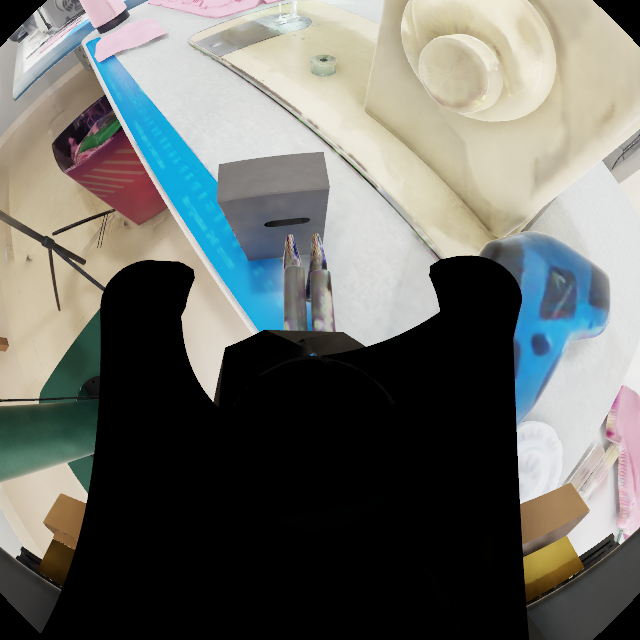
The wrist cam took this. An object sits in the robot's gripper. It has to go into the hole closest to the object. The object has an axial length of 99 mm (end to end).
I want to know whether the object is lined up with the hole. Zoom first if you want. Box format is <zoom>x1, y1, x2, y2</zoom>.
<zoom>230, 180, 410, 360</zoom>
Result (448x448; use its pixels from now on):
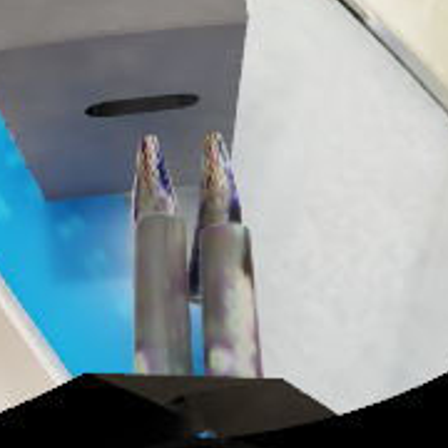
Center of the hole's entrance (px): (142, 105)
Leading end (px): (181, 134)
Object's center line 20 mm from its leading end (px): (185, 247)
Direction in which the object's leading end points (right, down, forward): [-0.06, -0.94, 0.33]
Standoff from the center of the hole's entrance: 6.0 mm
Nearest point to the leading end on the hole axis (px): (145, 138)
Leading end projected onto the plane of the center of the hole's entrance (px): (177, 101)
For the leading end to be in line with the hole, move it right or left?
Left
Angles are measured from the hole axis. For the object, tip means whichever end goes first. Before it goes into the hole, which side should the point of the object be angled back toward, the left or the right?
It should be angled back toward the left.
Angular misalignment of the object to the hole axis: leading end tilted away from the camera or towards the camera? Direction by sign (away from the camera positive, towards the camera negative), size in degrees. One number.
10
